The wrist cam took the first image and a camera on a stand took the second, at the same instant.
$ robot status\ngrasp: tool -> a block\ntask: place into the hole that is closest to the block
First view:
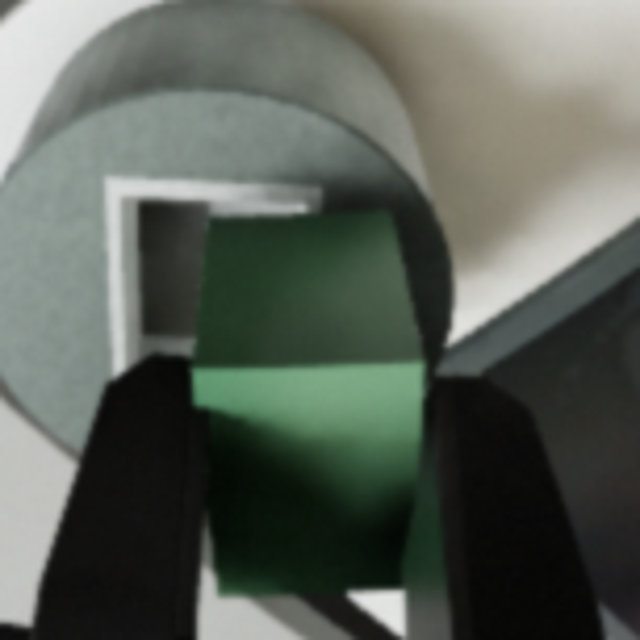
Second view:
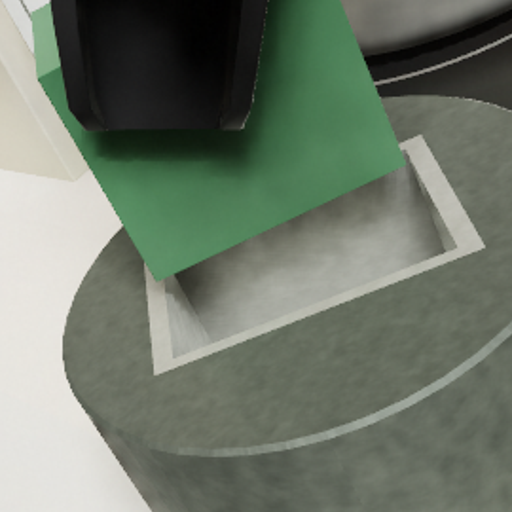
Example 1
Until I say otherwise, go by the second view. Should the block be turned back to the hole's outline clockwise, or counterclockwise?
clockwise
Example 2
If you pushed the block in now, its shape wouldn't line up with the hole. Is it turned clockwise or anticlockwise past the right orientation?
It's turned anticlockwise past it.
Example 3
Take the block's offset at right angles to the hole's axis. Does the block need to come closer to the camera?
Yes.
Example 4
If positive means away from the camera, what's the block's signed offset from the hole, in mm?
+13.9 mm
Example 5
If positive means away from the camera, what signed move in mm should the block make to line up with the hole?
-13.9 mm
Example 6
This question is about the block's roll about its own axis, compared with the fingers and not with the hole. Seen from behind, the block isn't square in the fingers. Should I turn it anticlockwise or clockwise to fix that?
clockwise
